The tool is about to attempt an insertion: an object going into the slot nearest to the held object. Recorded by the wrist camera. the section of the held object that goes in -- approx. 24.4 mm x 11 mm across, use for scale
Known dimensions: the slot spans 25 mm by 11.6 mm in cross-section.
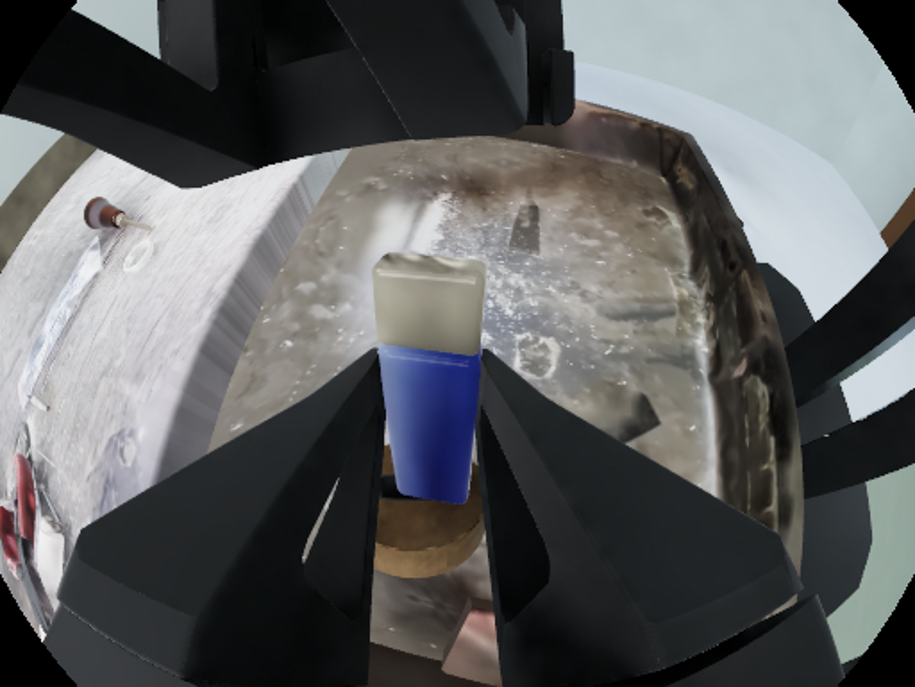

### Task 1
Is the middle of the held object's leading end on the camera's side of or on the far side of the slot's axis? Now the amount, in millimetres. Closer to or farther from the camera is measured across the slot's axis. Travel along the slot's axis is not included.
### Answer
Camera's side, 7.1 mm
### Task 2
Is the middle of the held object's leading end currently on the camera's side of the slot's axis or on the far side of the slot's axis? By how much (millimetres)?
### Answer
Camera's side, 7.1 mm
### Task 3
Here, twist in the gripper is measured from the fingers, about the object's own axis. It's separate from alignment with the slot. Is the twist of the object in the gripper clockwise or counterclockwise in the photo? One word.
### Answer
clockwise
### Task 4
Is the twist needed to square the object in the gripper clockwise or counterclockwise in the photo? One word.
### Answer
counterclockwise
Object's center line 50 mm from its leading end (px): (433, 377)
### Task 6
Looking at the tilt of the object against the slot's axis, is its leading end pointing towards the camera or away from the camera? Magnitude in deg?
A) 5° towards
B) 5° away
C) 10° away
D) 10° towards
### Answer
C
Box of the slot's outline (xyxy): [378, 476, 446, 499]
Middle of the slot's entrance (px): (412, 487)
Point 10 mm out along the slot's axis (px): (410, 468)
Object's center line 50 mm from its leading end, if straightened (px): (432, 358)
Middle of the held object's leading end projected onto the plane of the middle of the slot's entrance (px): (433, 500)
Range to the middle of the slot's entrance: 13.3 cm
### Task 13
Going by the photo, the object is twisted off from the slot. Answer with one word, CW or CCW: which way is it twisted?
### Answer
CW
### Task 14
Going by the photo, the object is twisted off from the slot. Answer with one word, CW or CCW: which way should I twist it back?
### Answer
CCW
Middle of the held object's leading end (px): (433, 489)
